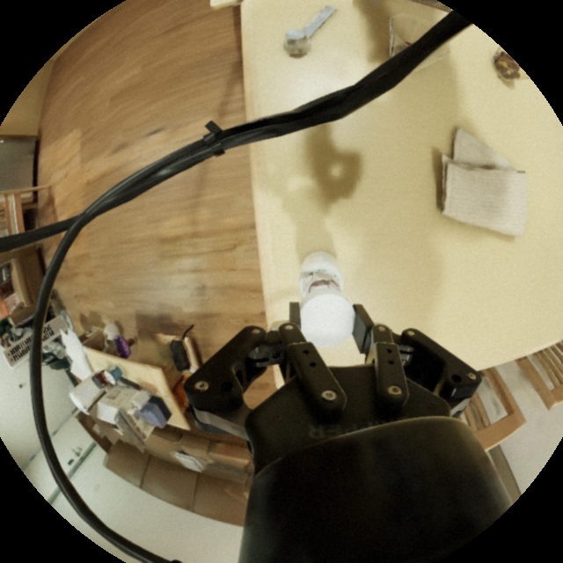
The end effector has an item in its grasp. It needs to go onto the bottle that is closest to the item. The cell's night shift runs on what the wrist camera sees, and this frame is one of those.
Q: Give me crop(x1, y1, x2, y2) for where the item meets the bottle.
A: crop(280, 260, 380, 360)
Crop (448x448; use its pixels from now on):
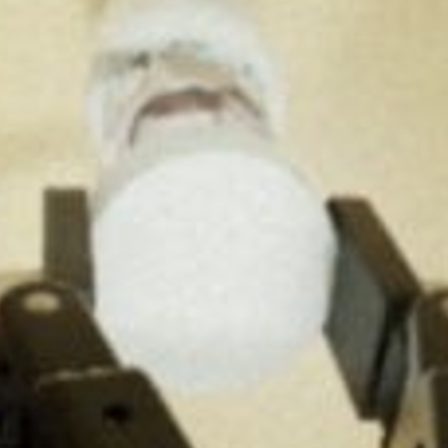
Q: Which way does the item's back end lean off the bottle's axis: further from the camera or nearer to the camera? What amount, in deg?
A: Nearer, 5°
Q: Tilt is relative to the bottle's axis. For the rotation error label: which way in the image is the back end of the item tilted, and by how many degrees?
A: Right, 6°
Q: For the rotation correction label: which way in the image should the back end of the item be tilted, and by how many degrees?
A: Left, 6°
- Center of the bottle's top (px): x=193, y=162
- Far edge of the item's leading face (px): x=207, y=352
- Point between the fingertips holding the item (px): x=203, y=241
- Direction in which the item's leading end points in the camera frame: [0.06, -0.22, 0.97]
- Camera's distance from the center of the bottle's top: 21.3 cm
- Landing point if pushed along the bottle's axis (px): x=193, y=163
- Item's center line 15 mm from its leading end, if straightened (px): x=202, y=284
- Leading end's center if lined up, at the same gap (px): x=199, y=242
